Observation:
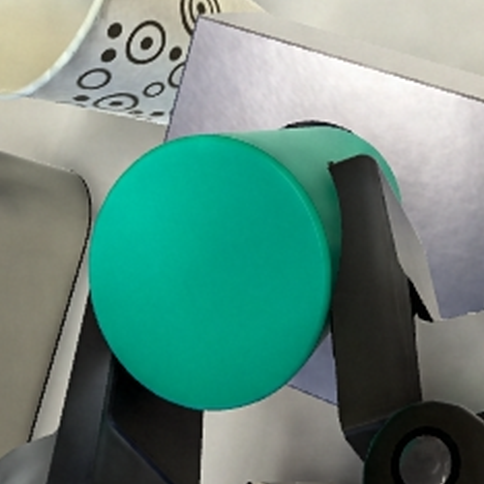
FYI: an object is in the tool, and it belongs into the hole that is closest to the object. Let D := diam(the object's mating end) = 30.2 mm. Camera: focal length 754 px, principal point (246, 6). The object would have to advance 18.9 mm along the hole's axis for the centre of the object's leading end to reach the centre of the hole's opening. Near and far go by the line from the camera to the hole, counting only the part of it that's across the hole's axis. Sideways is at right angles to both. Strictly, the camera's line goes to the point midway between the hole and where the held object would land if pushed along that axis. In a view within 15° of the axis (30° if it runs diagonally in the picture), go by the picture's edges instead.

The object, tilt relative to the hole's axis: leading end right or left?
right

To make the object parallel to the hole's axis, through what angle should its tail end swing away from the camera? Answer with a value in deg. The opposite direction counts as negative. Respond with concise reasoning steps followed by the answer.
Leading end at (323, 207)
50 mm back along its center line: (229, 250)
If it were straight, that would be at (262, 312)
The difference has a component of 29.2 px toward the camera
At about 7.55 px/mm, that's 29.2 / 7.55 = 3.9 mm
Its tail end leans asin(3.9 / 50) = 4° that way, so its leading end points away from the camera
Answer: +4

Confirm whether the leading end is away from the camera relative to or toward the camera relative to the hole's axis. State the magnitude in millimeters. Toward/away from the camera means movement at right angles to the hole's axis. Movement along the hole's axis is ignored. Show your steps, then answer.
Leading end at (323, 207), hole at (314, 196)
Gap along the axis ≈ 18.9 mm
Pushed straight in, it lands at (336, 183)
Its miss has a component of 22.8 px toward the camera
Scale that way ≈ 4.54 px/mm
Offset = 22.8 / 4.54 = 5.0 mm
Answer: toward, 5.0 mm

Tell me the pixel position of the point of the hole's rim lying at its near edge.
(353, 132)

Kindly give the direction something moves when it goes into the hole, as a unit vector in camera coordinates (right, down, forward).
[0.25, -0.01, 0.97]

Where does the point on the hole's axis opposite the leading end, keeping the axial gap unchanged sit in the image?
(298, 221)
